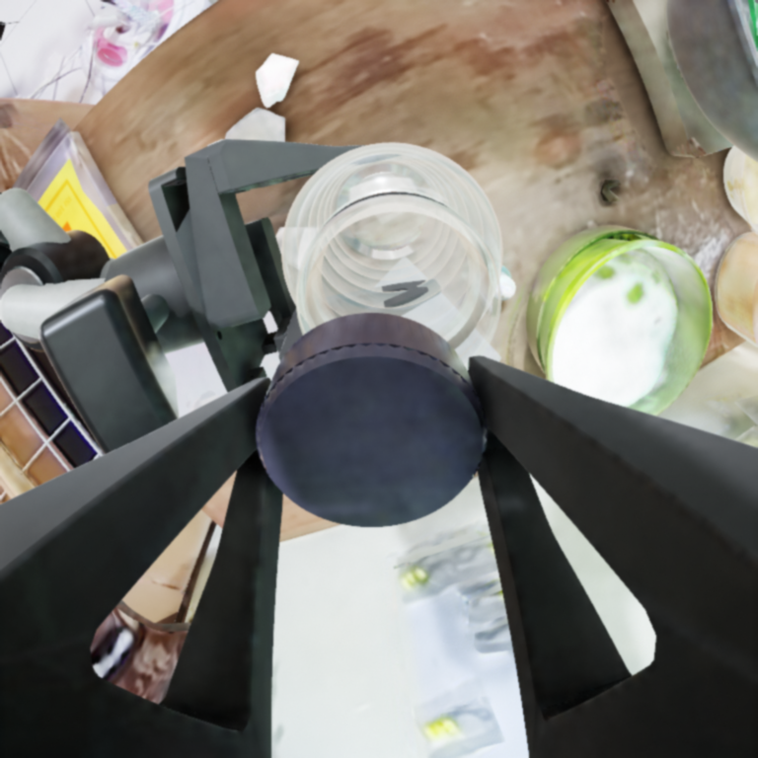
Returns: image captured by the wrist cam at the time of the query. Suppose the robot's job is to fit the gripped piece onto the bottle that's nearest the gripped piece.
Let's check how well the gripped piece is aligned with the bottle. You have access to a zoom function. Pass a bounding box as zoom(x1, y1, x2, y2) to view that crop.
zoom(140, 170, 610, 640)
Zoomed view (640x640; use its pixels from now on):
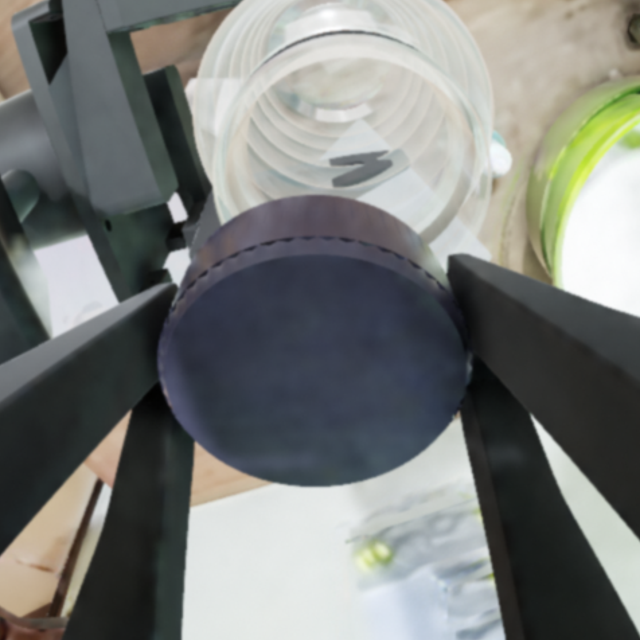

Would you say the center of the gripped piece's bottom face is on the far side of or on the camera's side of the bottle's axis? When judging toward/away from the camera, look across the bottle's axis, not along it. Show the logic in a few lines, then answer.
Leading end at [315, 325], bottle at [353, 187]
Gap along the axis ≈ 3.0 mm
Pushed straight on, it lands at [315, 314]
Its miss has a component of 126.3 px away from the camera
Scale that way ≈ 6.62 px/mm
Offset = 126.3 / 6.62 = 19.1 mm
=> far side

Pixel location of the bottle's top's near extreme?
[353, 42]

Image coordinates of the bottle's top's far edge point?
[352, 309]

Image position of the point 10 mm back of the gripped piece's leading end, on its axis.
[315, 370]

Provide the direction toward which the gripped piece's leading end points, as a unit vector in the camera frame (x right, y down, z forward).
[-0.02, -0.49, 0.87]

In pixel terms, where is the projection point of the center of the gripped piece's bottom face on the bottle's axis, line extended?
[354, 195]

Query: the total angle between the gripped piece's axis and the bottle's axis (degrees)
2 degrees
